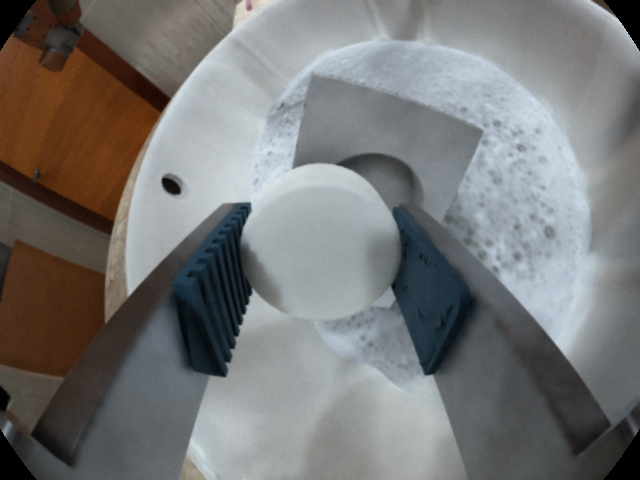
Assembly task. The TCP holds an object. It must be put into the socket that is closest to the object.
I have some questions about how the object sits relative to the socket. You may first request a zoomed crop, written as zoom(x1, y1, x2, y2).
zoom(150, 90, 540, 480)
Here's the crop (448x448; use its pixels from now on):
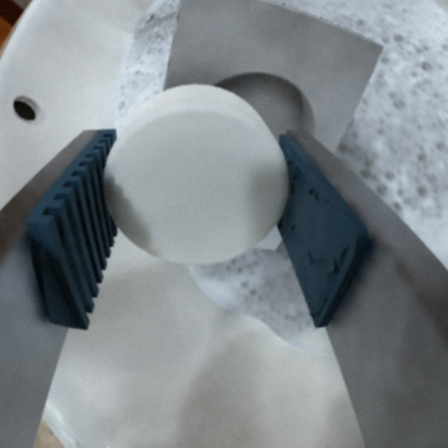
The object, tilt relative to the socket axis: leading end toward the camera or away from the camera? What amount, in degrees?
away, 12°
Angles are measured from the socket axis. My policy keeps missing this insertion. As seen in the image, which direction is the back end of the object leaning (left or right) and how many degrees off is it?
Right, 2 degrees
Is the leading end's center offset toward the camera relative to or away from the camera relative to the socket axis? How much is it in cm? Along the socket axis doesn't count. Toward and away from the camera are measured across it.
toward, 0.43 cm
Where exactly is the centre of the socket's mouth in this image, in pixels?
x=252, y=134
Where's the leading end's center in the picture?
x=196, y=159
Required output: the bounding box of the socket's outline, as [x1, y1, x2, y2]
[186, 72, 314, 184]
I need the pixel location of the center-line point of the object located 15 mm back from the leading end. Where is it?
x=196, y=185
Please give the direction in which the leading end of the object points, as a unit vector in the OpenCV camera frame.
[0.00, -0.43, 0.90]
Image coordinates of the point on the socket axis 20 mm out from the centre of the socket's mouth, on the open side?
x=263, y=173
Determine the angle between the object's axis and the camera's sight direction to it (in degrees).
23°
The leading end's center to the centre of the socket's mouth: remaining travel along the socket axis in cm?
1.50 cm
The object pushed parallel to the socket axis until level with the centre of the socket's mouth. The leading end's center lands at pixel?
x=196, y=131
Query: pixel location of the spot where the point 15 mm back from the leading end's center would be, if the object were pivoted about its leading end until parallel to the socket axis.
x=196, y=197
